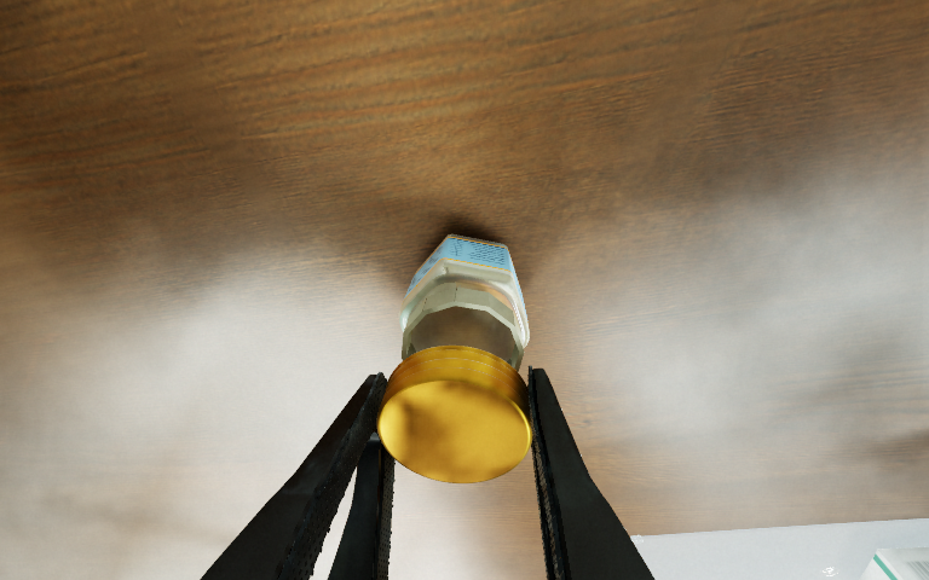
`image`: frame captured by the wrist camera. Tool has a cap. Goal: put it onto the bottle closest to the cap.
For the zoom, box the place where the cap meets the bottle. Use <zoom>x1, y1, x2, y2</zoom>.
<zoom>290, 270, 540, 520</zoom>
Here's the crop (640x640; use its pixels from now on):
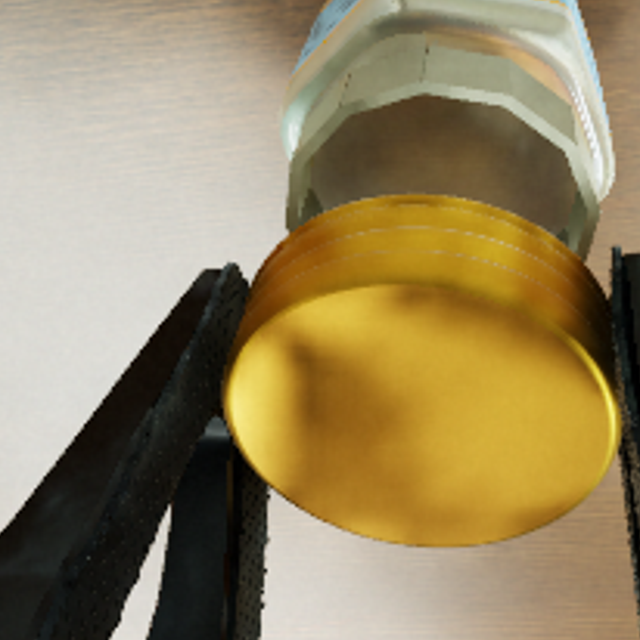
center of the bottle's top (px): (440, 218)
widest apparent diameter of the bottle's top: 313 px
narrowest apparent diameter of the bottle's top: 248 px
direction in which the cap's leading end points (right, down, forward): [0.08, -0.46, 0.88]
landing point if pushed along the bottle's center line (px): (433, 297)
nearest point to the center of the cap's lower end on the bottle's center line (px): (436, 260)
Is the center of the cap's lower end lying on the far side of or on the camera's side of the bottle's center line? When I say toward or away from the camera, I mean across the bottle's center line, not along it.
far side
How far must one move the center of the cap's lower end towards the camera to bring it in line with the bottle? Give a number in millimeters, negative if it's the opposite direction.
12
